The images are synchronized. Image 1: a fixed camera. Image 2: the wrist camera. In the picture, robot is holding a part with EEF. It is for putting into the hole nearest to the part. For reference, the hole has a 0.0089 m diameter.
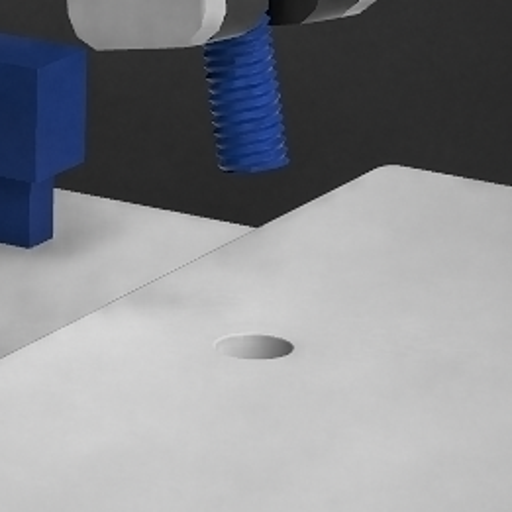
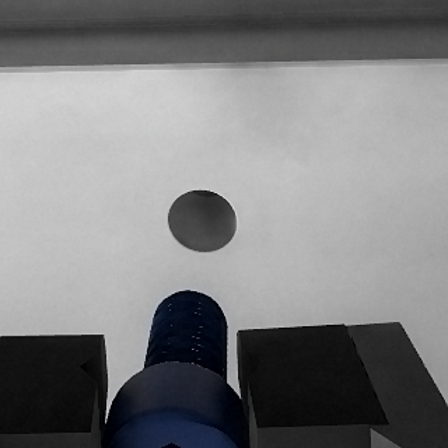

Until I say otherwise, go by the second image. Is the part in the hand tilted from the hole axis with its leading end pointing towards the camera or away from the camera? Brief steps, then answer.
If it were straight, the part would be seen about 38° from end-on
It's seen about 26° from end-on
Its back end leans 38 - 26 = 12° towards the camera, so its leading end points away from the camera
Final answer: away

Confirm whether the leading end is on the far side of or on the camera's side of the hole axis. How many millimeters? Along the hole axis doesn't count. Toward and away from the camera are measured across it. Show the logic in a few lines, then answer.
The second image: leading end at (189, 325), hole at (202, 221)
The first image: leading end at (253, 166), hole at (253, 345)
Let g be the gap along the axis, d the offset away from the second image's camera, and s the offset to the right in the second image
s ≈ -0.3 mm
In the second image it looks 11.0 mm out along the axis: 0.53 g + 0.85 d = 11.0
In the first image it looks 20.6 mm out along the axis: 0.95 g - 0.2 d + 0.26 s = 20.6
Solving: g = 21.6 mm, d = -0.6 mm
Final answer: camera's side, 0.6 mm

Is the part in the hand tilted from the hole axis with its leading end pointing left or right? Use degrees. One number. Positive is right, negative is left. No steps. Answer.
0

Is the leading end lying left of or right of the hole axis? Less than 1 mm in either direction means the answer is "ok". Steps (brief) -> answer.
Leading end at (189, 325), hole at (202, 221)
Gap along the axis ≈ 21.7 mm
Pushed straight in, it lands at (200, 217)
Its miss has a component of 2.3 px left
Scale that way ≈ 7.54 px/mm
Offset = 2.3 / 7.54 = 0.3 mm
Final answer: ok

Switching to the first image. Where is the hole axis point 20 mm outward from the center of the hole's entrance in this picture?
(259, 181)

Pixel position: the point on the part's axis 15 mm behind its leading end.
(236, 37)

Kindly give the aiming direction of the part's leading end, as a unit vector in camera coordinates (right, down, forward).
[0.14, 0.97, 0.18]

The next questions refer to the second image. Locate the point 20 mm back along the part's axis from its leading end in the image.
(179, 431)

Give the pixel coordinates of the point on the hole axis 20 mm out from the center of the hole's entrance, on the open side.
(193, 320)

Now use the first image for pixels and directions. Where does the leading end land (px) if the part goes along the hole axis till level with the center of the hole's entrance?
(248, 345)
